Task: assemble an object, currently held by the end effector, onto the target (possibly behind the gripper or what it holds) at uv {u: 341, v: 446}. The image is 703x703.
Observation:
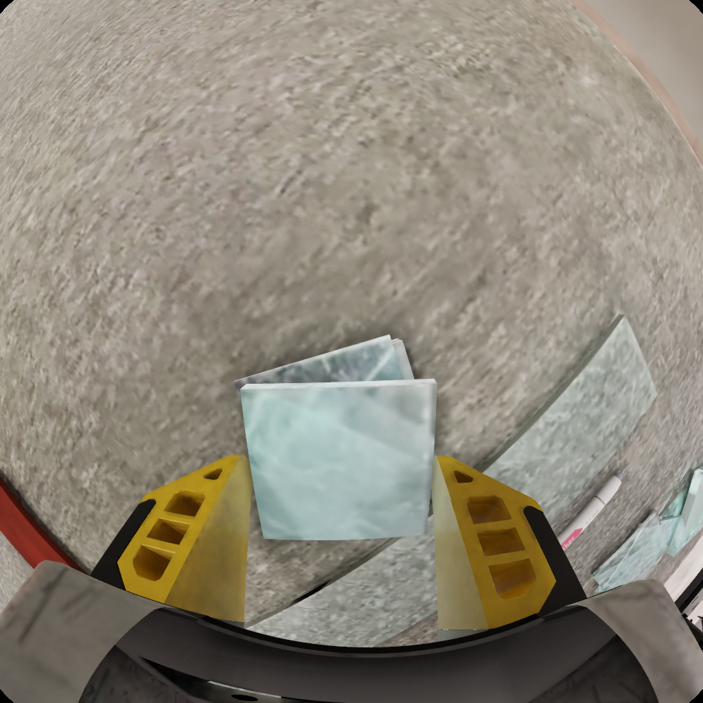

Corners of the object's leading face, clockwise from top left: (243, 381), (434, 378), (424, 531), (267, 528)
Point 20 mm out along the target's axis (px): (342, 468)
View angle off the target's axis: 21.9 degrees
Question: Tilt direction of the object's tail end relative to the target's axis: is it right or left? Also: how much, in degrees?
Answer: Left, 6.4 degrees
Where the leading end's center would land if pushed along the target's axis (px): (339, 455)
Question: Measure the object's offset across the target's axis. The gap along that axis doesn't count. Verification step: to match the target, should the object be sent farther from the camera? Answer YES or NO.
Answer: NO
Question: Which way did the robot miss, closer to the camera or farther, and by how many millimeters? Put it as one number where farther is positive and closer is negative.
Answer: +3.7 mm
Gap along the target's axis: 11.7 mm
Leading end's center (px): (340, 467)
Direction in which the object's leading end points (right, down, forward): [0.05, -0.20, 0.98]
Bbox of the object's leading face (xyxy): [243, 378, 434, 531]
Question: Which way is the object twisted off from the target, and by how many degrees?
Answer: Clockwise, 14.8°
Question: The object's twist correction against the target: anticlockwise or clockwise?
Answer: The twist correction is anticlockwise.
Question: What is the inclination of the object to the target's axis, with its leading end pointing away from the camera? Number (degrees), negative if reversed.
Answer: -5.4
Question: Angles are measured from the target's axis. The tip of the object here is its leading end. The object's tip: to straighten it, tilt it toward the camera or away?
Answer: Away, by 5.4°.
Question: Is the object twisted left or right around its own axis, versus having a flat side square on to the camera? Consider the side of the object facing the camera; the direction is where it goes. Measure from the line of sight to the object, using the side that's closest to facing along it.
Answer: Left
